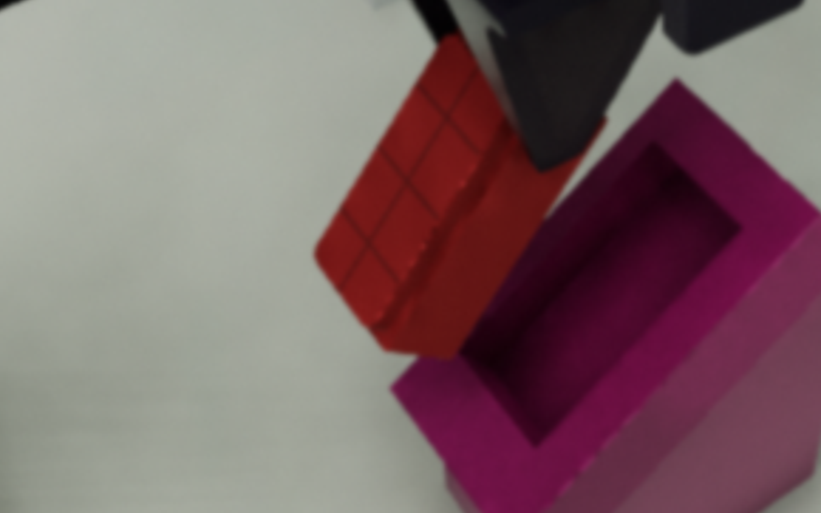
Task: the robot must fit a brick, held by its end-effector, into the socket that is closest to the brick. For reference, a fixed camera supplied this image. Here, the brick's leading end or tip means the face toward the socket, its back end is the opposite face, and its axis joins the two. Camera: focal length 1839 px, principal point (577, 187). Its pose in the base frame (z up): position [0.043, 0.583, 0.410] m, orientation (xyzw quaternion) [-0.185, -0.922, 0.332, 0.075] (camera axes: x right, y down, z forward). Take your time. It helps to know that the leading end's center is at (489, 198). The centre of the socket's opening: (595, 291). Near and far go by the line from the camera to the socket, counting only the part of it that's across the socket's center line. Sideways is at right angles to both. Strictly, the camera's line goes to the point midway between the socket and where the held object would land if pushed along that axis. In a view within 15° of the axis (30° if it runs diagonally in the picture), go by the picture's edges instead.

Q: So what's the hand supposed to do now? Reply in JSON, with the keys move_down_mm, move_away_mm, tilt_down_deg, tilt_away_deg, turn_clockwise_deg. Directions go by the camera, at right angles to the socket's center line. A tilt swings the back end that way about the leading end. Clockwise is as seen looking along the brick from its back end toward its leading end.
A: {"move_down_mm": 4.2, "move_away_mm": -13.9, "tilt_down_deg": -15, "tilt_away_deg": -3, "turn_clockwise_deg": -1}
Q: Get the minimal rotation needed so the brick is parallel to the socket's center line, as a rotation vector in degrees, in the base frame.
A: [3, -15, -2]
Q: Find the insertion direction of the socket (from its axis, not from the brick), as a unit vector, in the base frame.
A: [-0.56, 0.00, -0.83]
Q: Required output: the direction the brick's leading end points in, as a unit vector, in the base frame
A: [-0.76, -0.06, -0.65]
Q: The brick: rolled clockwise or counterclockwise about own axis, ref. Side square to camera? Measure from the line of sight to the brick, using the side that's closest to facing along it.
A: clockwise
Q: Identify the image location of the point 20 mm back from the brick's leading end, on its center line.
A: (421, 184)
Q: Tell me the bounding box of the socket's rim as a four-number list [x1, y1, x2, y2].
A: [457, 139, 742, 449]
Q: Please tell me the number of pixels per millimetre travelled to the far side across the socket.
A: 3.7
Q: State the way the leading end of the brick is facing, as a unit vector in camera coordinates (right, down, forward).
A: [0.66, 0.15, 0.73]
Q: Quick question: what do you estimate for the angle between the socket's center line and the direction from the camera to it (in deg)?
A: 36.2°
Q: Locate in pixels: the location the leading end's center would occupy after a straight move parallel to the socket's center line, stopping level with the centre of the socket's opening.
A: (564, 248)
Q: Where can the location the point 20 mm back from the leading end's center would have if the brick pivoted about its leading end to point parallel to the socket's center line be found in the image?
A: (436, 163)
